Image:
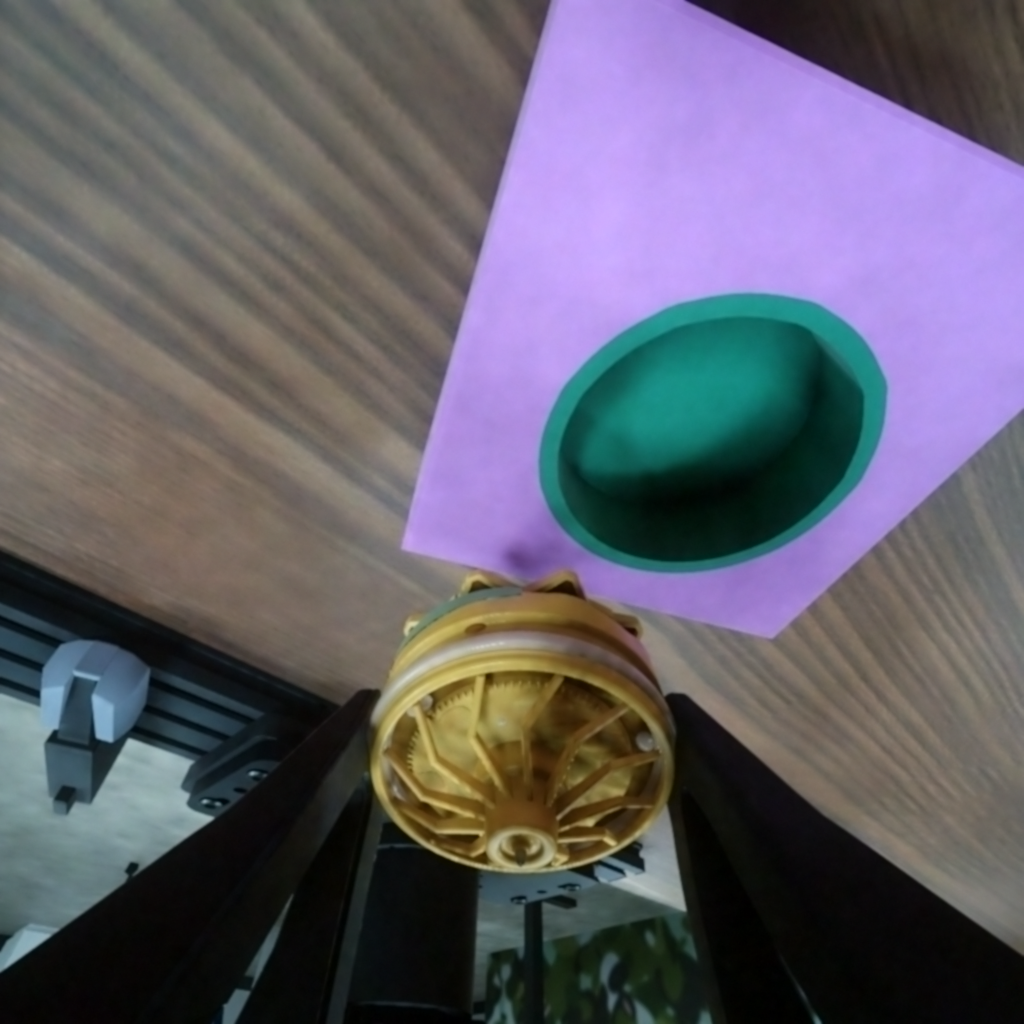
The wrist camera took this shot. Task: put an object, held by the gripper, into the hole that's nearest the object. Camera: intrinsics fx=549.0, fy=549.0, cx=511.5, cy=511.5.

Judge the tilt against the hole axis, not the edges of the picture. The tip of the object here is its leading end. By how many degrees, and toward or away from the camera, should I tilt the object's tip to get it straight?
15 degrees, toward the camera.

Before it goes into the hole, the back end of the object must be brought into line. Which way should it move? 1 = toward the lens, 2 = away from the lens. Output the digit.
2

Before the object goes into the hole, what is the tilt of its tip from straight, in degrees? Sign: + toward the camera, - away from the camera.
-15°

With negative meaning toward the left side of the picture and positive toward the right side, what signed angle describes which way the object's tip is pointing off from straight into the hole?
-3°

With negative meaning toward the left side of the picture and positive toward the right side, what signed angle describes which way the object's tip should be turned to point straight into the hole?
+3°

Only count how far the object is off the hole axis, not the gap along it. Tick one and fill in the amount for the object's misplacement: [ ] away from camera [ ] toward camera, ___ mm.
Away from camera, 26.7 mm

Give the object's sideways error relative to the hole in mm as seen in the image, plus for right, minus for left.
-40.4 mm

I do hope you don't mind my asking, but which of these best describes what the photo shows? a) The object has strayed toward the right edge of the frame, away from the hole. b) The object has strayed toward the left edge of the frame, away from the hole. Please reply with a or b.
b
